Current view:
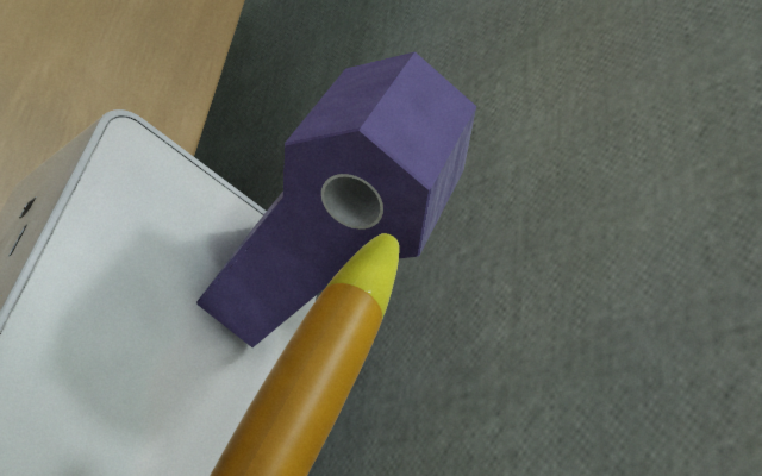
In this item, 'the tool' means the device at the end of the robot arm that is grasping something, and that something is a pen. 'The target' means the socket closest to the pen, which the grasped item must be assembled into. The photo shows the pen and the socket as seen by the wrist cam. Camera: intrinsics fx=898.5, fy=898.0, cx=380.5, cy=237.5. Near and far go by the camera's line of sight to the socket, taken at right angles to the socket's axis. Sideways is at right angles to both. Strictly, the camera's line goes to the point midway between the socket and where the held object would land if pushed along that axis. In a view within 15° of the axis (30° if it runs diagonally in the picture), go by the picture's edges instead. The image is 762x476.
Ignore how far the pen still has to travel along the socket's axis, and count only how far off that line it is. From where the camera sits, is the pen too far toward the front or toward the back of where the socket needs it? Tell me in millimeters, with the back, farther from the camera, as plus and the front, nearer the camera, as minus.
-6.0 mm

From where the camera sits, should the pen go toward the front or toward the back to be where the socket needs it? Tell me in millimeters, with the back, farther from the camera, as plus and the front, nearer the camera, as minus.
+6.0 mm

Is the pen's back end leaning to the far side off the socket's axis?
Yes

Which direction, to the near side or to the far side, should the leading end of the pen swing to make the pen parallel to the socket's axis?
Far side

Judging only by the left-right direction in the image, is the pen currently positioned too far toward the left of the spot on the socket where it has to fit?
No

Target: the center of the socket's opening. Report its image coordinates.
[351, 202]

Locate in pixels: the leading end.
[388, 241]

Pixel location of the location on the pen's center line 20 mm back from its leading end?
[343, 324]

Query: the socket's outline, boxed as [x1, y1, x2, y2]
[324, 176, 380, 226]

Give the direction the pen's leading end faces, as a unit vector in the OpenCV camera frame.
[0.37, -0.66, 0.65]

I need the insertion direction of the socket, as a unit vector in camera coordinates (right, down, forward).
[0.35, -0.60, 0.72]

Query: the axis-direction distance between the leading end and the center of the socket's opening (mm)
10.3 mm

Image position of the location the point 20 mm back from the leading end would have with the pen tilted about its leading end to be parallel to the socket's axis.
[345, 317]

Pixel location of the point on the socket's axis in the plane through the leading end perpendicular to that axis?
[330, 234]

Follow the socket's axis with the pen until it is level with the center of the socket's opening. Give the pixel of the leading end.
[407, 207]
